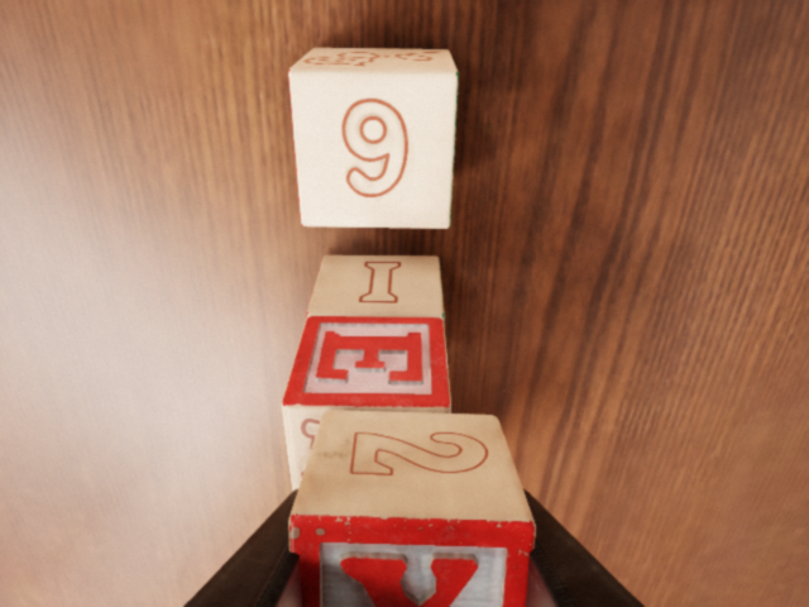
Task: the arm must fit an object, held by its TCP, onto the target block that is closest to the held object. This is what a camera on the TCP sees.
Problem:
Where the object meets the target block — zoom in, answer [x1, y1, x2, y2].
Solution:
[170, 127, 650, 607]
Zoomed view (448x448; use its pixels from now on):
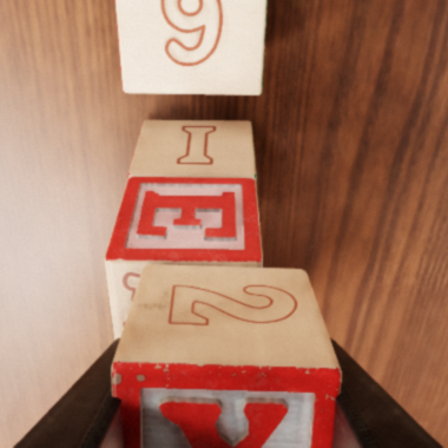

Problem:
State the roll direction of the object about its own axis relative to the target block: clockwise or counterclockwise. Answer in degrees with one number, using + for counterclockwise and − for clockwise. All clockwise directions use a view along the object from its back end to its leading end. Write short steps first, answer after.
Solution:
Across its leading end, its midline runs from (142, 335) to (302, 340)
Matched to the target block, that would run from (142, 337) to (302, 338)
So it's rolled about 1° clockwise
So: -1

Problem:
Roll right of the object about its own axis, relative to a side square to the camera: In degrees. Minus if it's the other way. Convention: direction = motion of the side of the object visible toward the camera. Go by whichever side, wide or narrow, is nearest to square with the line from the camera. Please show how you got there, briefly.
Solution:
Across its leading end, its midline runs from (142, 335) to (302, 340)
Square to the camera, that would run from (142, 338) to (302, 337)
So it's rolled about 2° right
So: +2

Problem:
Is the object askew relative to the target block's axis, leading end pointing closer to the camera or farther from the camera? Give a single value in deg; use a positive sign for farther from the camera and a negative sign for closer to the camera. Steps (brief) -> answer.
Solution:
Leading end at (222, 338)
20 mm back along its center line: (223, 410)
If it were straight, that would be at (221, 437)
The difference has a component of 22.2 px closer to the camera
At about 4.02 px/mm, that's 22.2 / 4.02 = 5.5 mm
Its back end leans asin(5.5 / 20) = 16° that way, so its leading end points farther from the camera
So: +16

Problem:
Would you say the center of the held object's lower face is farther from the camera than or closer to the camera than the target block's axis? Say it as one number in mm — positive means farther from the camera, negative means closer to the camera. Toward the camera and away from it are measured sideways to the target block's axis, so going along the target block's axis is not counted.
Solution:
-0.6

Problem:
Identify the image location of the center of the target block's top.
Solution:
(185, 319)

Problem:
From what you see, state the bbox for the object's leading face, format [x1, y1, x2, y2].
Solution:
[142, 262, 307, 408]

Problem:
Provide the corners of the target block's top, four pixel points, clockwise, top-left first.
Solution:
(102, 259), (263, 261), (256, 372), (117, 370)

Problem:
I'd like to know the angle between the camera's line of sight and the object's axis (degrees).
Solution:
32°

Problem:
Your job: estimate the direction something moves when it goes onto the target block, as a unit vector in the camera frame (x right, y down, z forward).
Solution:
[0.01, -0.50, 0.86]

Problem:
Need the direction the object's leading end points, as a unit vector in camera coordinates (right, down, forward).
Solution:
[0.00, -0.25, 0.97]

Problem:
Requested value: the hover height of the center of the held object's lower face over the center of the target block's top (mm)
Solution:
4.7 mm

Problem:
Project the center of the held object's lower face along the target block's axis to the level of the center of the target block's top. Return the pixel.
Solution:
(222, 319)
